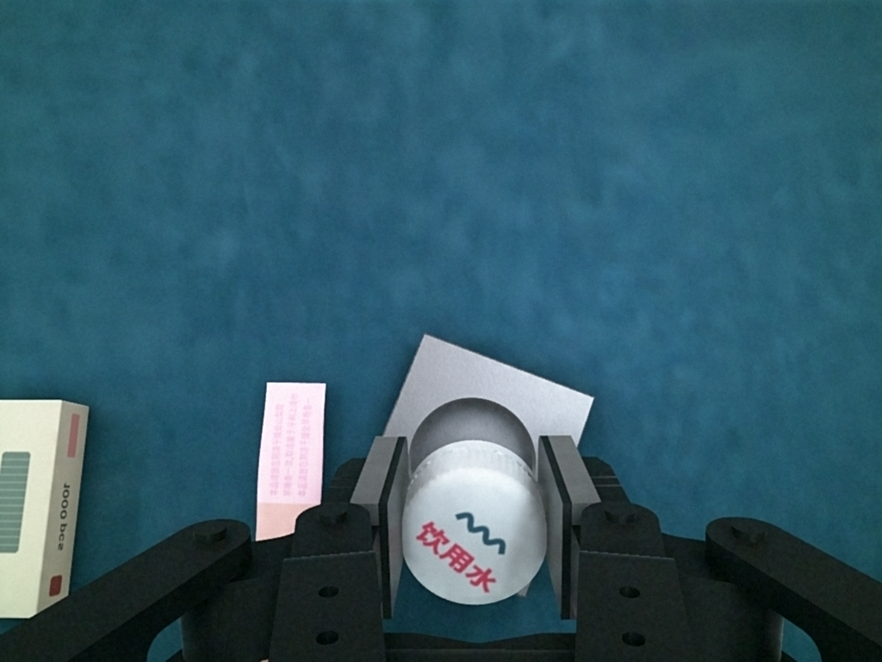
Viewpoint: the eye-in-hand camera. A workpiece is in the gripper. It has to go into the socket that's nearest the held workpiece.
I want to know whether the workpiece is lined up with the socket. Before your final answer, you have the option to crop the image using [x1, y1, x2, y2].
[310, 290, 650, 630]
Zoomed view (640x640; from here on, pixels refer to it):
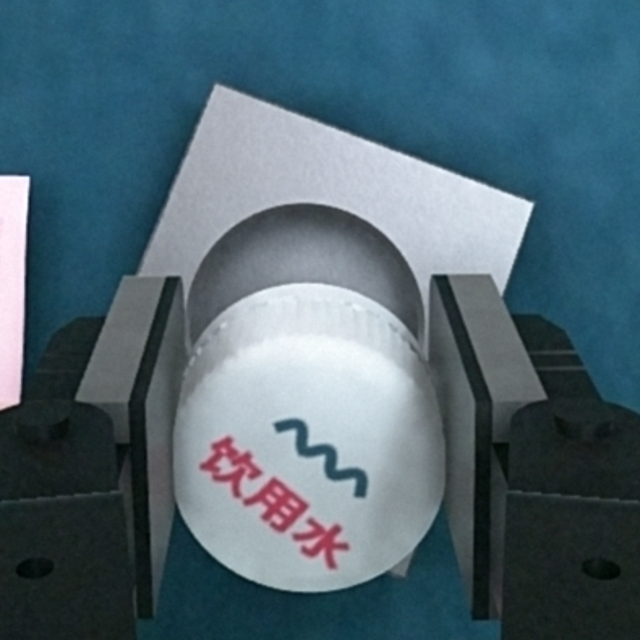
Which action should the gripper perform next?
Tilt the workpiece's upper end 24° up in the image, pivoting on its lower end. Shift the workpiece 10 mm up in the image. Then push it straight in.
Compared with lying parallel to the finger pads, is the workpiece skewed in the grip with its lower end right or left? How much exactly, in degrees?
0°
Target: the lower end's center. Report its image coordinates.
(307, 404)
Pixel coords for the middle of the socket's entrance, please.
(304, 322)
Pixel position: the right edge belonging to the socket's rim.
(425, 322)
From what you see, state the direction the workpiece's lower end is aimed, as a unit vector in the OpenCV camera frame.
[0.04, -0.21, 0.98]
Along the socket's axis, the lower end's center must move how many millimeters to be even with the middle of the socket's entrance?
Can't tell exactly from nearly end-on: roughly 6 to 25 mm. A look from the side would settle it.
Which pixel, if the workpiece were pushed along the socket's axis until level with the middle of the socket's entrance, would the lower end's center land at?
(304, 401)
